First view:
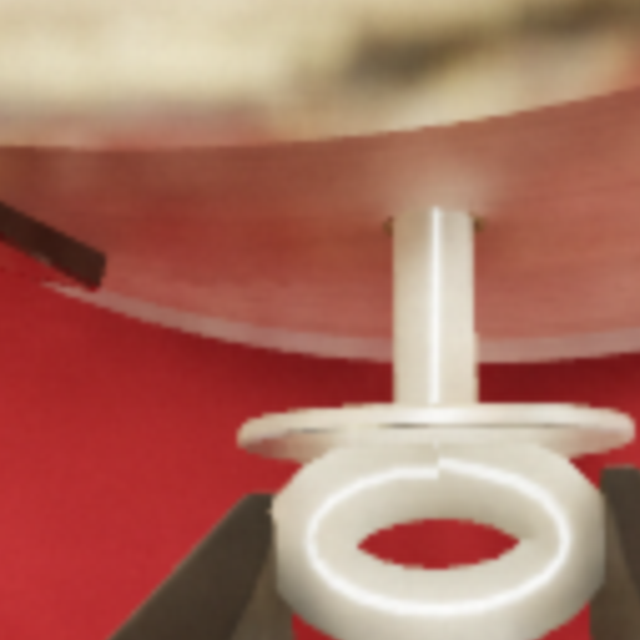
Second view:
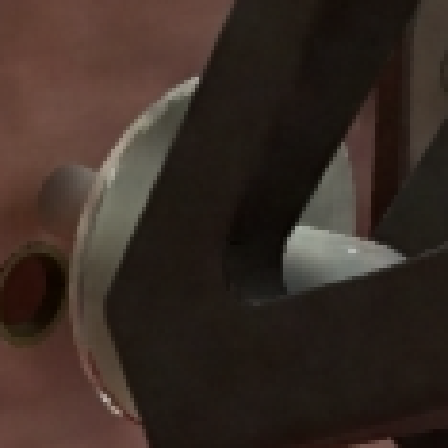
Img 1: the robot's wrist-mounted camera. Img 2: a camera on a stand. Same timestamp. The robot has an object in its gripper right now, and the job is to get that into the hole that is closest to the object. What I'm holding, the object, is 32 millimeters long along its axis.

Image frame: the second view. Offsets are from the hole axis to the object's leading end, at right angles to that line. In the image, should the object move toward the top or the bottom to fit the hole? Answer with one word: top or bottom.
bottom
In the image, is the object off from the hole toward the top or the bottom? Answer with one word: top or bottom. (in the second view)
top
